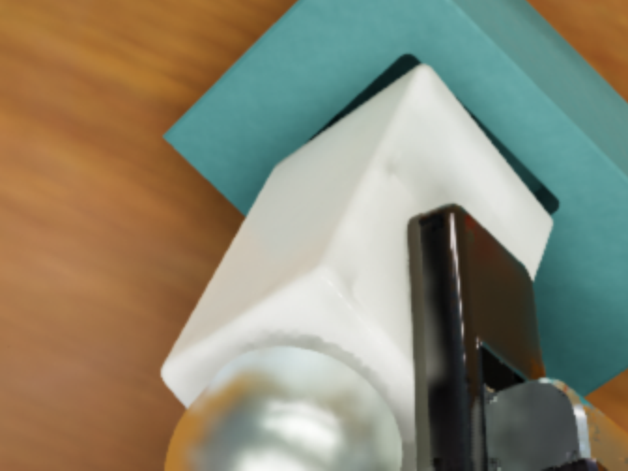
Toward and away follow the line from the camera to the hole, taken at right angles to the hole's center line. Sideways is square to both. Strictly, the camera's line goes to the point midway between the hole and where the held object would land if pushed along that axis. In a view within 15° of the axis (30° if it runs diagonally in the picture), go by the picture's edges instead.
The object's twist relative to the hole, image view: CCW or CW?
CW
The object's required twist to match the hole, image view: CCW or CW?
CCW
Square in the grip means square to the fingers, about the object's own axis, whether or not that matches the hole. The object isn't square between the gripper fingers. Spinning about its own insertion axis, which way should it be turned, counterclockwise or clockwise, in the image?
clockwise
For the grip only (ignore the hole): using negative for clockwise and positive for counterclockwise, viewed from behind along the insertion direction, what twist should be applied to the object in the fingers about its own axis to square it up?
-8°
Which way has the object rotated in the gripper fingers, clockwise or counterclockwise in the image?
Counterclockwise
